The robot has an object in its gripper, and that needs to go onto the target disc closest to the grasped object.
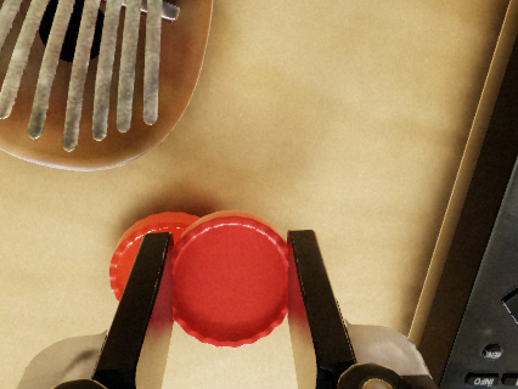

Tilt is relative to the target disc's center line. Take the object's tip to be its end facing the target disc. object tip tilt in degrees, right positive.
4.1
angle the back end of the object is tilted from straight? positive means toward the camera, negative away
+13.0°
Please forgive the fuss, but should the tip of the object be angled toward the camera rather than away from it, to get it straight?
Yes
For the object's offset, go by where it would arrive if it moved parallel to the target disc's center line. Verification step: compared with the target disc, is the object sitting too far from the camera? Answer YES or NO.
NO
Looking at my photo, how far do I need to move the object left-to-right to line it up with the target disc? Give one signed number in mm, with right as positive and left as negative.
-16 mm
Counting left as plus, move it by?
16 mm
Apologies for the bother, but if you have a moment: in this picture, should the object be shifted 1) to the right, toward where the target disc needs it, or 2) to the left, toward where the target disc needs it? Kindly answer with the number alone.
2
